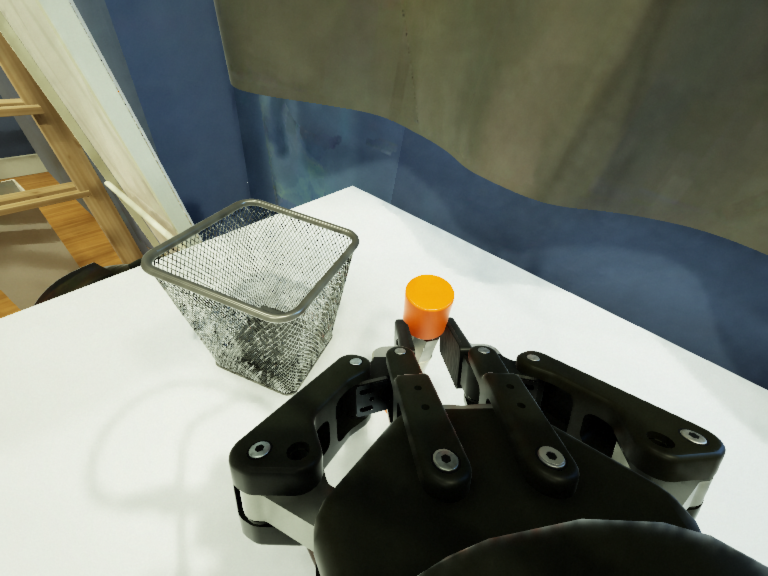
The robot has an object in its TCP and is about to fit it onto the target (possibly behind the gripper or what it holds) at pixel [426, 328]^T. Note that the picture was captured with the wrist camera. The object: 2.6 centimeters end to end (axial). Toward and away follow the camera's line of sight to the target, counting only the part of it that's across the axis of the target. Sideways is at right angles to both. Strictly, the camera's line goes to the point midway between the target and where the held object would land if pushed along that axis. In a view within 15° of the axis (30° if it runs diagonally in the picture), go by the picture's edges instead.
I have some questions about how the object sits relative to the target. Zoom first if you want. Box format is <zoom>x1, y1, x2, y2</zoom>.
<zoom>380, 270, 480, 370</zoom>
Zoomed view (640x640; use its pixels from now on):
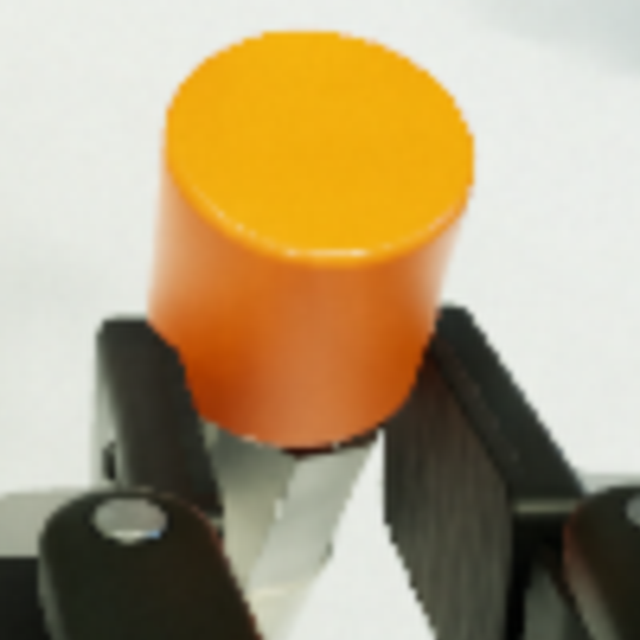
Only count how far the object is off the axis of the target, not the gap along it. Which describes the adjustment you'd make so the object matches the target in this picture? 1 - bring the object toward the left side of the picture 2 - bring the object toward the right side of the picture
2
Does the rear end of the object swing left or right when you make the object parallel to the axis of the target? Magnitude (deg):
6° right
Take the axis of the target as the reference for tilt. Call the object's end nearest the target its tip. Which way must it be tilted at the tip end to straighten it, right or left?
left
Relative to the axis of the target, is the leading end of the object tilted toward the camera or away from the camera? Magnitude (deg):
8° away
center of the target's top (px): (296, 372)
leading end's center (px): (283, 332)
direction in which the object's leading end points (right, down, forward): [0.00, 0.66, 0.75]
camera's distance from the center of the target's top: 17.5 cm
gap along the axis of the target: 4.9 mm
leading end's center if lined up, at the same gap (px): (310, 336)
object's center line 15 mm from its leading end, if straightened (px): (328, 215)
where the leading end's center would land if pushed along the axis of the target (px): (270, 367)
